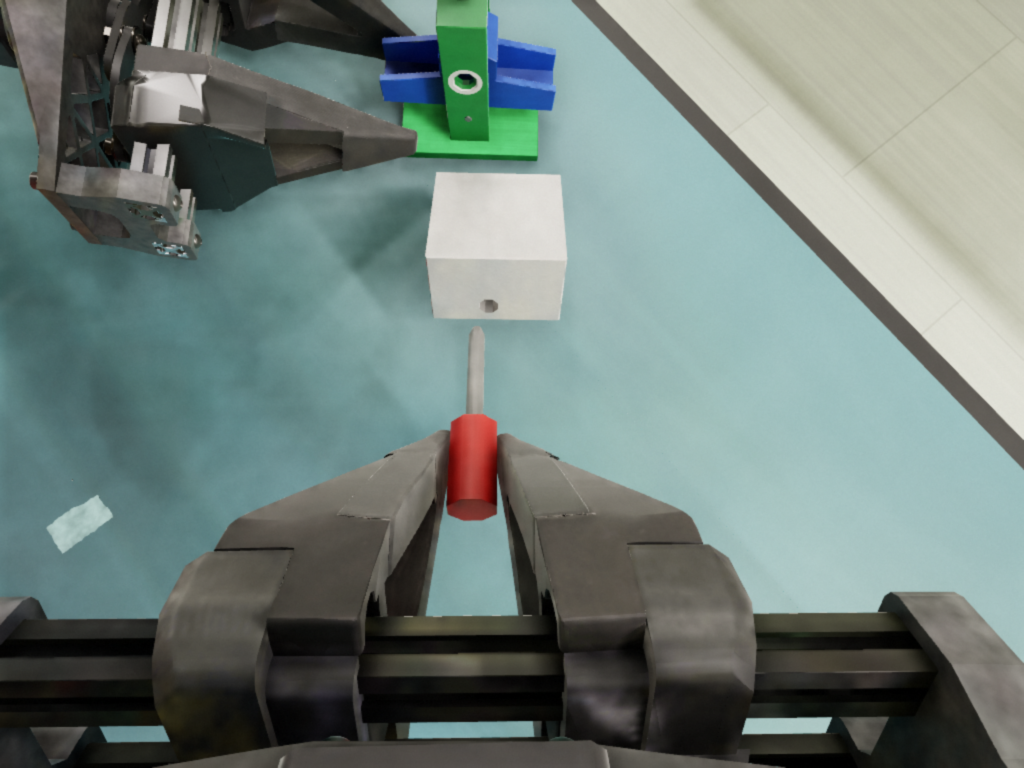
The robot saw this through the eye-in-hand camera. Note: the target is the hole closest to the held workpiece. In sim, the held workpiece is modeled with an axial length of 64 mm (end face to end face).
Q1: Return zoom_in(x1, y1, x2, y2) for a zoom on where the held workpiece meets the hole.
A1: zoom_in(410, 280, 560, 430)
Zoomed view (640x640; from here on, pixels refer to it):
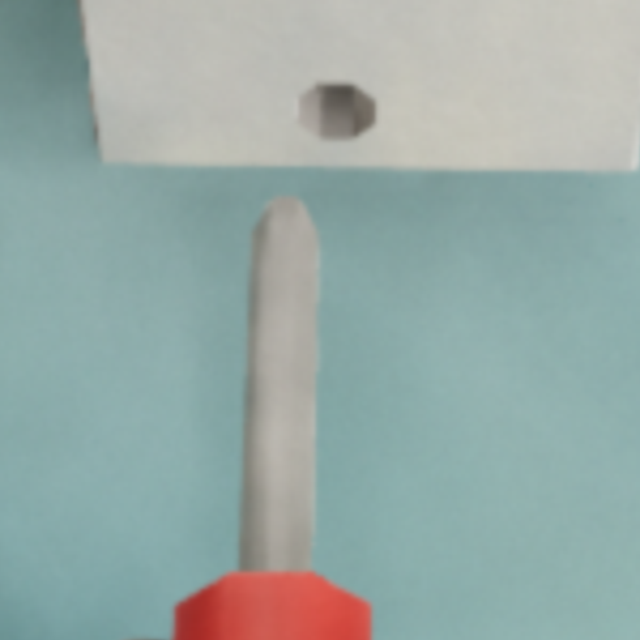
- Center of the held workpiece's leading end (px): (285, 204)
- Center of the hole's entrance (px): (336, 111)
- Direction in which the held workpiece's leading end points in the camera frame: [-0.02, -0.80, 0.60]
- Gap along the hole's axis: 12.7 mm
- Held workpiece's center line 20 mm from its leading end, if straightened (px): (275, 412)
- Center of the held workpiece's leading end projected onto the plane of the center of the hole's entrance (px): (291, 84)
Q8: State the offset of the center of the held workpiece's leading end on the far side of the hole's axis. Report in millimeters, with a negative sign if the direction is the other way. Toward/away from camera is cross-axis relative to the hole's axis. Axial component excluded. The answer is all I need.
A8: -2.8
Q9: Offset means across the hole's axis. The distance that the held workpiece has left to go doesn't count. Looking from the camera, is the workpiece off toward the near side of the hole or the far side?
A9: Near side
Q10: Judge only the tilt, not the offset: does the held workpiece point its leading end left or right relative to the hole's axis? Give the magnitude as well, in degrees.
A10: Left, 1 degree
